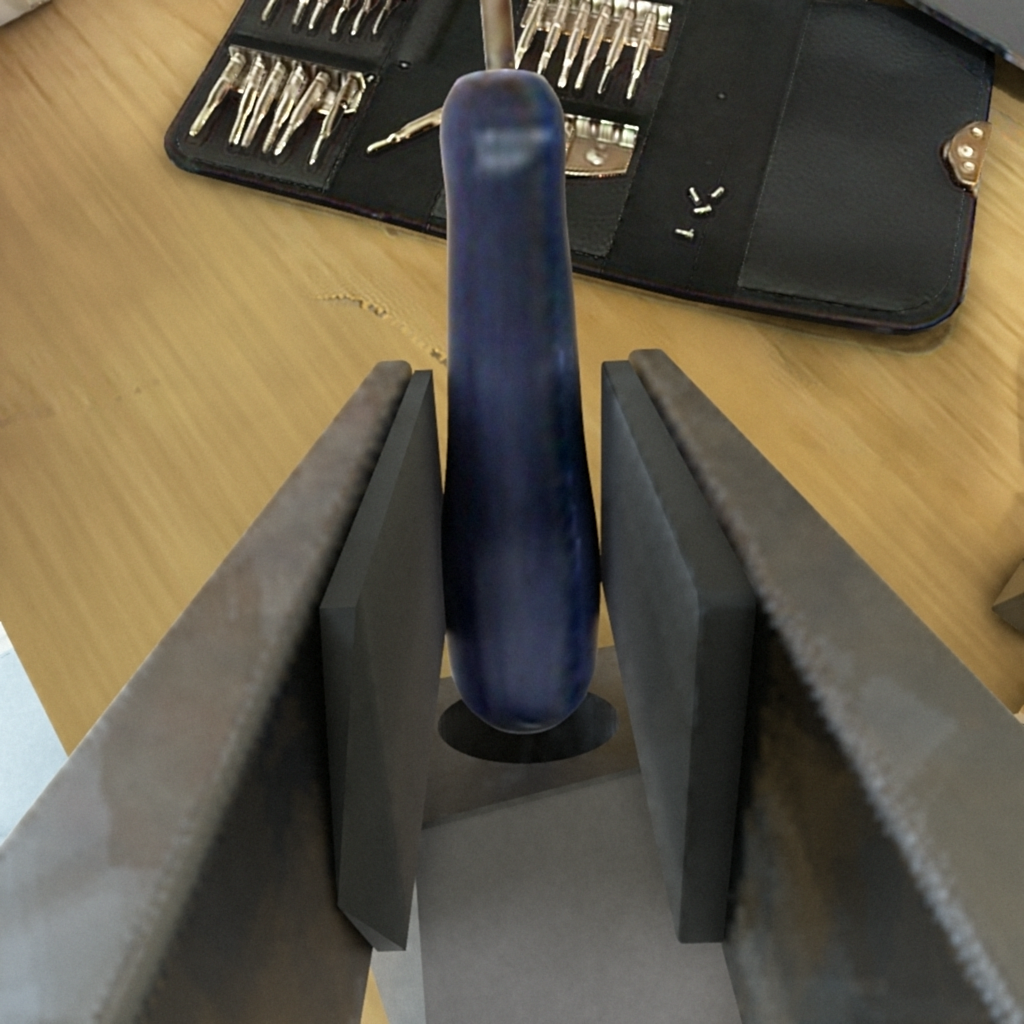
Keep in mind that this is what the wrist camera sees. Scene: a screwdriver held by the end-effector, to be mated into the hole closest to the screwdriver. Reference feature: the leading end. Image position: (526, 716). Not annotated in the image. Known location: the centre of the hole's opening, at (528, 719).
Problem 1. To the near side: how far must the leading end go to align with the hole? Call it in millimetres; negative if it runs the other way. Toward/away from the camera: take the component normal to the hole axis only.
-1.8
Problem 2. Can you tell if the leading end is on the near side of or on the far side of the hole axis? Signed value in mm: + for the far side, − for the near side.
-1.8
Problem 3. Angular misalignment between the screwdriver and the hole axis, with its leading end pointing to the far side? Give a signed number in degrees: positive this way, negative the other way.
5
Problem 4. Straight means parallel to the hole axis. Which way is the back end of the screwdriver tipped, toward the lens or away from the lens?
Toward the lens
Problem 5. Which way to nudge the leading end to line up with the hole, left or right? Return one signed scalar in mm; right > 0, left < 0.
0.3
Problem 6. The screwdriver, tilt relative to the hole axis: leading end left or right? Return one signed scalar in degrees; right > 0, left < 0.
1
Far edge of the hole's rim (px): (526, 683)
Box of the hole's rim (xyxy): [437, 683, 619, 763]
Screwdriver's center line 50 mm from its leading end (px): (501, 295)
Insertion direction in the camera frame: [0.04, 0.98, 0.18]
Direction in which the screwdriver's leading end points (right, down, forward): [0.06, 0.96, 0.26]
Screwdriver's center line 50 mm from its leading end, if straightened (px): (508, 297)
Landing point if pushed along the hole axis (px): (526, 725)
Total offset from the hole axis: 1.8 mm
